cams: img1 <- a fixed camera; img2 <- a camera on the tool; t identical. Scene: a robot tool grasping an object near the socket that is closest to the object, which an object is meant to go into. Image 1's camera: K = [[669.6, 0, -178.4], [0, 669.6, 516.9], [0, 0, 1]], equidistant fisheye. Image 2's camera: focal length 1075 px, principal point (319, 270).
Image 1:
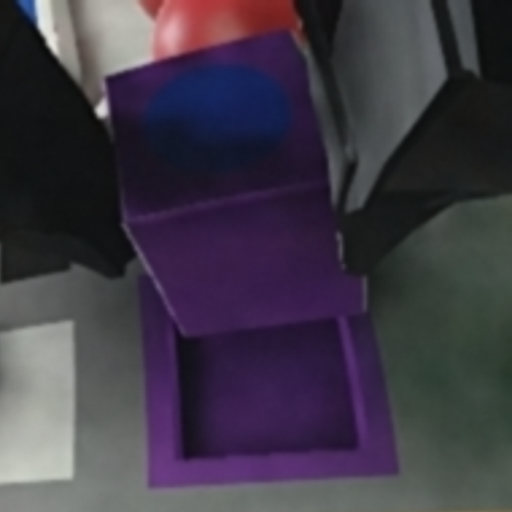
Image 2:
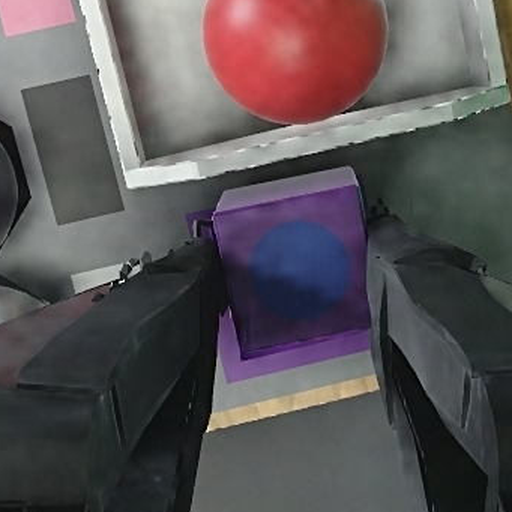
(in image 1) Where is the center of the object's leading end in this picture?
(260, 247)
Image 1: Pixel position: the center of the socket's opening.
(261, 361)
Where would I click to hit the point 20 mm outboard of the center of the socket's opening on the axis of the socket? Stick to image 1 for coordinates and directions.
(248, 267)
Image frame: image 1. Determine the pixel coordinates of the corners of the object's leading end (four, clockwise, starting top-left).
(165, 196), (324, 164), (367, 316), (183, 340)
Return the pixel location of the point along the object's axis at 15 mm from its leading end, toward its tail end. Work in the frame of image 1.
(233, 162)
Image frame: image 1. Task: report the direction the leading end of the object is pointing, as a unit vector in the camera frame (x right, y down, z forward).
[0.67, 0.26, 0.70]
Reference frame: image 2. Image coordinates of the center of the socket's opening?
(293, 280)
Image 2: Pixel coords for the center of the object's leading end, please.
(299, 241)
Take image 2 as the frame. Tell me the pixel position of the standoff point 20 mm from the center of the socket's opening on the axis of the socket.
(302, 304)
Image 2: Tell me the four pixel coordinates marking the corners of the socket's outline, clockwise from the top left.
(208, 228), (348, 198), (374, 331), (238, 361)
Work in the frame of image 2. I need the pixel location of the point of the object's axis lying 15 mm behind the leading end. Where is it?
(299, 260)
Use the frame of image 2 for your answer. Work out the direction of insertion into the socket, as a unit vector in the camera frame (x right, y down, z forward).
[-0.10, -0.18, 0.98]
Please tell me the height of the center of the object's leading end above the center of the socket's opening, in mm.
12
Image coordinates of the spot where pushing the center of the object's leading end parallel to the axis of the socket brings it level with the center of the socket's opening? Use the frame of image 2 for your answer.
(294, 231)
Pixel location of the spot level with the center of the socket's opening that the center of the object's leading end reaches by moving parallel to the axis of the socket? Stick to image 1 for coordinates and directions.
(267, 302)
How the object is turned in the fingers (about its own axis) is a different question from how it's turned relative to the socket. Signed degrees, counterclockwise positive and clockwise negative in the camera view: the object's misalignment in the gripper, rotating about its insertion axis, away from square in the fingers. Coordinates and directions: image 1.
9.8°
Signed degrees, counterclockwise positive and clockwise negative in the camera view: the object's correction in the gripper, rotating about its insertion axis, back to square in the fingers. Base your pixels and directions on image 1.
-9.8°
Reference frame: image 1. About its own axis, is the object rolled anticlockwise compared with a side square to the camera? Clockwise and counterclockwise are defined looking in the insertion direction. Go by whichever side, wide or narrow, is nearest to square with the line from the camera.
no
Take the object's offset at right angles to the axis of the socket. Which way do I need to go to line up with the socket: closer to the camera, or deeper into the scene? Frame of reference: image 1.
Closer to the camera.
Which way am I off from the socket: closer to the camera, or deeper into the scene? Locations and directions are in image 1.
Deeper into the scene.
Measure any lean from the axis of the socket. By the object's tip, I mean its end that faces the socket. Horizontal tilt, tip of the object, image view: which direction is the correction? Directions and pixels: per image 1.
Left
